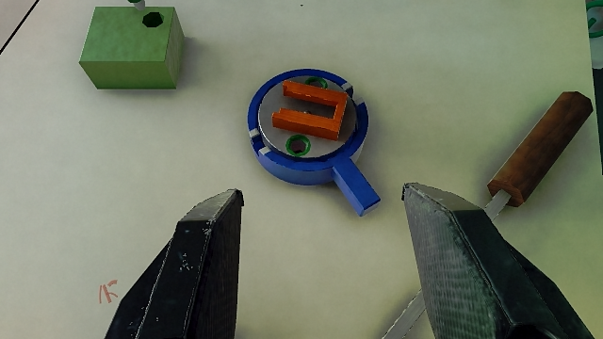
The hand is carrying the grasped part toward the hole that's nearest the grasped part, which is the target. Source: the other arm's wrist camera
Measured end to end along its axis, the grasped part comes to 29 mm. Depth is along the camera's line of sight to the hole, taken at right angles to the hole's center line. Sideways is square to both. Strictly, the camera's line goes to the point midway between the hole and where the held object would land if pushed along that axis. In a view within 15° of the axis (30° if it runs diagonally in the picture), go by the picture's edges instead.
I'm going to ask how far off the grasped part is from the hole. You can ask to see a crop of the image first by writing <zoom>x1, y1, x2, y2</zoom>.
<zoom>90, 0, 190, 100</zoom>
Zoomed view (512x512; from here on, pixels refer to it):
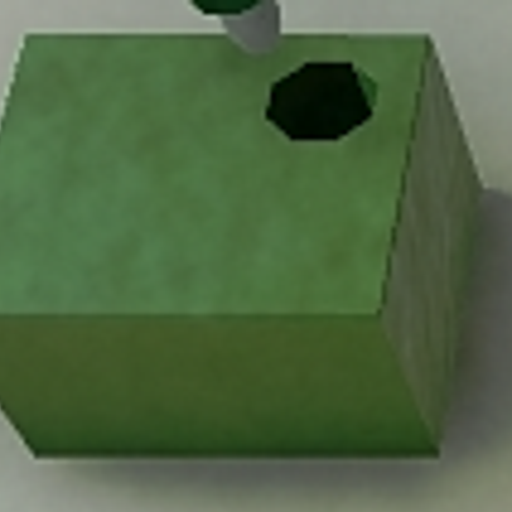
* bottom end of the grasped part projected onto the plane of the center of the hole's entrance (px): (293, 113)
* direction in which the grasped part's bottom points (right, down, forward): [0.03, 0.41, 0.91]
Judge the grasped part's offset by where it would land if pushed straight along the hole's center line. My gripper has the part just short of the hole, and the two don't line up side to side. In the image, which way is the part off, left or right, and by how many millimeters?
Left, 4 mm
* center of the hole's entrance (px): (322, 100)
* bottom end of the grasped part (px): (262, 41)
